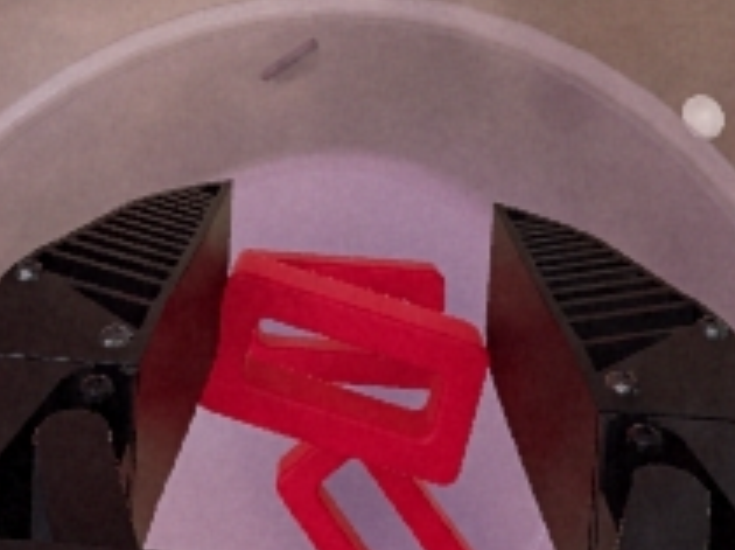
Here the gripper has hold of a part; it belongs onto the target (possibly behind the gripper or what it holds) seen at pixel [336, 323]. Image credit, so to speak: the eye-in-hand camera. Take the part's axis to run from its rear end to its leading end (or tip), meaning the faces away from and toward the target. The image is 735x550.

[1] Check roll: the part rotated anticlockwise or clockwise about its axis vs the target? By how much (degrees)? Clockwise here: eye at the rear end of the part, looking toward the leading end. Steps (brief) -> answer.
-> Across its leading end, its midline runs from [219, 313] to [467, 392]
Matched to the target, that would run from [214, 341] to [471, 363]
So it's rolled about 13° clockwise
So: Clockwise, 13 degrees
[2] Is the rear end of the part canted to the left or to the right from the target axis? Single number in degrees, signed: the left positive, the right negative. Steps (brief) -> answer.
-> Leading end at [342, 352]
10 mm back along its center line: [342, 376]
If it were straight, that would be at [344, 368]
The difference has a component of 2.4 px to the left
At about 5.94 px/mm, that's 2.4 / 5.94 = 0.4 mm
Its rear end leans asin(0.4 / 10) = 2° that way, so its leading end points to the right
So: 2
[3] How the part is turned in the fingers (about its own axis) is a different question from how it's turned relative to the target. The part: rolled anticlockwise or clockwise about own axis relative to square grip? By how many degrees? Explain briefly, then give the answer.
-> Across its leading end, its midline runs from [219, 313] to [467, 392]
Square in the fingers, that would run from [214, 341] to [471, 363]
So it's rolled about 12° clockwise
So: Clockwise, 12 degrees
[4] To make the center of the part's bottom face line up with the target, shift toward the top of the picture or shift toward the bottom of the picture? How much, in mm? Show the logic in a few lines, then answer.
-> Leading end at [342, 352], target at [336, 323]
Gap along the axis ≈ 33.8 mm
Pushed straight on, it lands at [337, 307]
Its miss has a component of 15.7 px toward the top of the picture
Scale that way ≈ 5.04 px/mm
Offset = 15.7 / 5.04 = 3.1 mm
So: Down, 3.1 mm
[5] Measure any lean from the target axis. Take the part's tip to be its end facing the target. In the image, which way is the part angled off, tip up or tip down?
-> Tip up
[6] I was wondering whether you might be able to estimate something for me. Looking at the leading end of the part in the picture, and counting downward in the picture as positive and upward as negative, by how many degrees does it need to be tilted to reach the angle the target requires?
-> +7°
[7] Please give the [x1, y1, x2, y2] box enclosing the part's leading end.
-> [200, 247, 485, 459]
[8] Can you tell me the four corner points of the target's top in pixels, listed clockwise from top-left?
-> [231, 255], [447, 270], [443, 394], [222, 378]
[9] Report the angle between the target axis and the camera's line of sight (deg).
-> 13 degrees
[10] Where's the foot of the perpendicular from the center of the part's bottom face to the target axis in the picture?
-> [341, 371]
